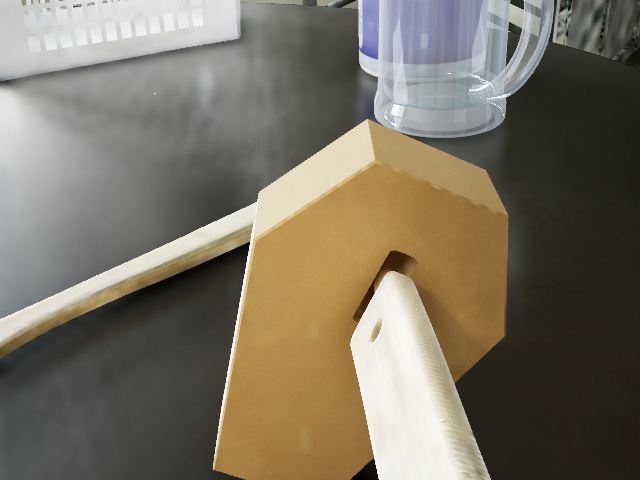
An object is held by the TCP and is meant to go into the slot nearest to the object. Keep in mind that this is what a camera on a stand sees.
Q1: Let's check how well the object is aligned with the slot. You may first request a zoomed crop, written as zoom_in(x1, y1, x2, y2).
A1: zoom_in(190, 100, 570, 480)
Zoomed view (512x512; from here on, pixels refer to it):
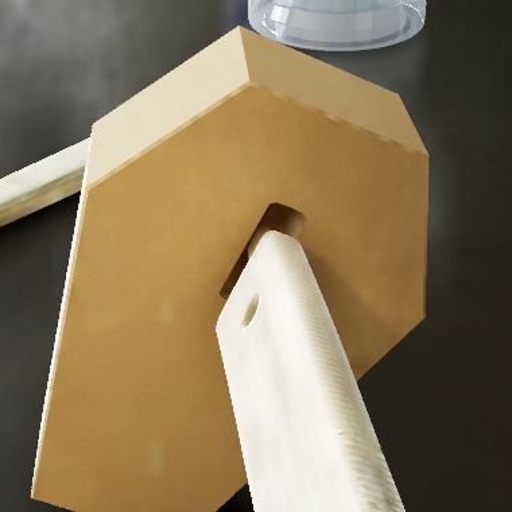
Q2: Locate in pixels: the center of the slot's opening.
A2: (262, 256)
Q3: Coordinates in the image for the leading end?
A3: (255, 281)
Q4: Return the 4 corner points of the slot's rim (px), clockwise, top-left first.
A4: (271, 199), (309, 214), (253, 309), (216, 296)
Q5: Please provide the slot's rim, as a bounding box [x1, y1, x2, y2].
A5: [216, 199, 309, 309]
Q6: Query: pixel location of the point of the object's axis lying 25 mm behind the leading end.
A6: (270, 337)
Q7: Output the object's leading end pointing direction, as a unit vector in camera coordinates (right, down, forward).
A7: [-0.03, -0.31, 0.95]
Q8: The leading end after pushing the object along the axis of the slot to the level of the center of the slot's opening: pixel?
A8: (252, 259)
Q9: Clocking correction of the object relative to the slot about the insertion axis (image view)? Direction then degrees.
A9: CCW 2 deg
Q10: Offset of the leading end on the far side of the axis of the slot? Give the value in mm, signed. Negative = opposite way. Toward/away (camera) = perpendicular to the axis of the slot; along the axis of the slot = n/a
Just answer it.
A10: +0.3
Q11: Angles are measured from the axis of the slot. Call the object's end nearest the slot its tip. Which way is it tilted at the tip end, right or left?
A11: left
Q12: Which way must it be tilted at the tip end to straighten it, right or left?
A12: right
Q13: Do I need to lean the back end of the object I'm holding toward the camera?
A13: No.
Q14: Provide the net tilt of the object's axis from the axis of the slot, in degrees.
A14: 11
